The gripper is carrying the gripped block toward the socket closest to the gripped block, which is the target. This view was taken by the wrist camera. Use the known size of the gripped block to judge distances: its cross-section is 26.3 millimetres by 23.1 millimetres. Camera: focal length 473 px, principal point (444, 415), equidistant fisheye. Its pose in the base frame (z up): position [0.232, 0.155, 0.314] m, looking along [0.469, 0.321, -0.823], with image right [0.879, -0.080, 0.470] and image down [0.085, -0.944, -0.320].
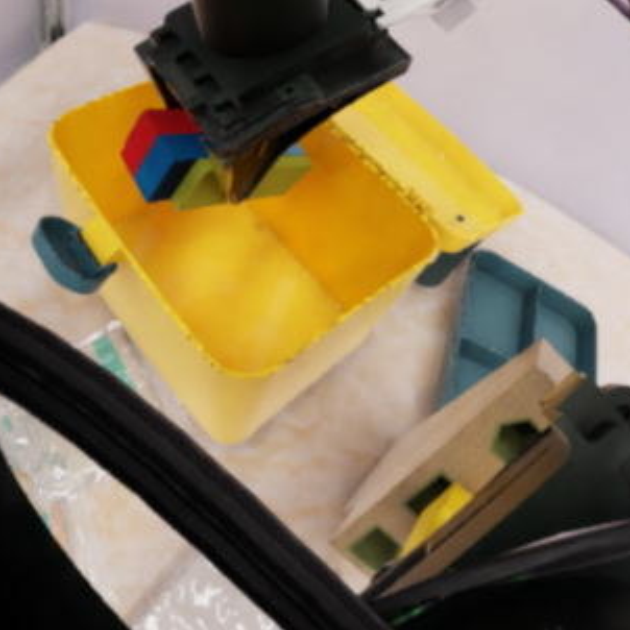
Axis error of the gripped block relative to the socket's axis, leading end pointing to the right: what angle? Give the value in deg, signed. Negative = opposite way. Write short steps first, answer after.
Leading end at (456, 512)
10 mm back along its center line: (451, 525)
If it were straight, that would be at (451, 525)
The difference has a component of 0.1 px to the right
At about 2.23 px/mm, that's 0.1 / 2.23 = 0.0 mm
Its rear end leans asin(0.0 / 10) = 0° that way
Answer: 0

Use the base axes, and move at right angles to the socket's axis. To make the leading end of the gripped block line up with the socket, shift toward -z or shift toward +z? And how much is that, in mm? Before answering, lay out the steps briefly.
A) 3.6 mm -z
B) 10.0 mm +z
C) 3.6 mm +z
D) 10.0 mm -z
Move to the right ≈ -7.7 mm, along [0.80, -0.47, 0.38]
Move away from the viewer ≈ 0.8 mm, along [0.03, -0.60, -0.80]
z: -7.7 × 0.38 + 0.8 × -0.8 = -3.6 mm
Answer: A

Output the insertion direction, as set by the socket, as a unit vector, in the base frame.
[0.60, 0.65, -0.46]

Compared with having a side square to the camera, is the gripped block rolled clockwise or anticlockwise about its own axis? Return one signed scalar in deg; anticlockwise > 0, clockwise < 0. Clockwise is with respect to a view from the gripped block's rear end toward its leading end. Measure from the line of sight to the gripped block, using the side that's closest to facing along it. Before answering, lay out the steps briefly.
Across its leading end, its midline runs from (438, 497) to (475, 527)
Square to the camera, that would run from (433, 503) to (479, 521)
So it's rolled about 23° clockwise
Answer: -23
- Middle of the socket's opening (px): (441, 506)
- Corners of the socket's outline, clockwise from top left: (405, 504), (441, 474), (479, 509), (440, 535)
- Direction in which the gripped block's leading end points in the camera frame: [0.25, -0.40, 0.88]
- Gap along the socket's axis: 0.5 mm
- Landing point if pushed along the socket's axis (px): (456, 512)
